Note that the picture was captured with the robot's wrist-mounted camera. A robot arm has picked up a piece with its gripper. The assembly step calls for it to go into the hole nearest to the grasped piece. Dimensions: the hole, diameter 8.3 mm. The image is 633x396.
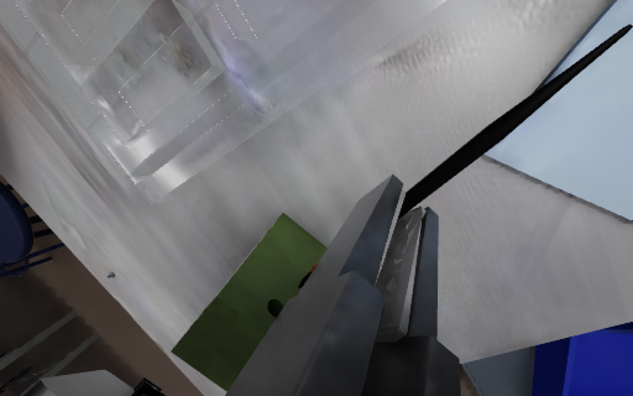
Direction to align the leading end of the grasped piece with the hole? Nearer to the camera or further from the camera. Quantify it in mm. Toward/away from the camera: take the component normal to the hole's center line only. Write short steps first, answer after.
Leading end at (299, 286), hole at (275, 307)
Gap along the axis ≈ 13.1 mm
Pushed straight in, it lands at (282, 302)
Its miss has a component of 8.3 px further from the camera
Scale that way ≈ 1.77 px/mm
Offset = 8.3 / 1.77 = 4.7 mm
Final answer: 4.7 mm nearer
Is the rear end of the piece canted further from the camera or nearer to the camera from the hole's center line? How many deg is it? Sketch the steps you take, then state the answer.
Leading end at (299, 286)
50 mm back along its center line: (386, 218)
If it were straight, that would be at (383, 207)
The difference has a component of 4.0 px nearer to the camera
At about 0.76 px/mm, that's 4.0 / 0.76 = 5.3 mm
Its rear end leans asin(5.3 / 50) = 6° that way, so its leading end points further from the camera
Final answer: 6 degrees nearer
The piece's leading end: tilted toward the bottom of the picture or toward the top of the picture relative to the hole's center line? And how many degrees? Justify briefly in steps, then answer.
Leading end at (299, 286)
50 mm back along its center line: (386, 218)
If it were straight, that would be at (383, 207)
The difference has a component of 10.1 px toward the bottom of the picture
At about 3.09 px/mm, that's 10.1 / 3.09 = 3.3 mm
Its rear end leans asin(3.3 / 50) = 4° that way, so its leading end points toward the top of the picture
Final answer: 4 degrees up
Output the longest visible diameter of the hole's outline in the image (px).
20
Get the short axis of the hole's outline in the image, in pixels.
15
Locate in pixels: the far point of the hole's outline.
(281, 302)
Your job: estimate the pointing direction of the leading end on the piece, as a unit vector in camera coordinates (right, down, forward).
[-0.60, 0.63, 0.50]
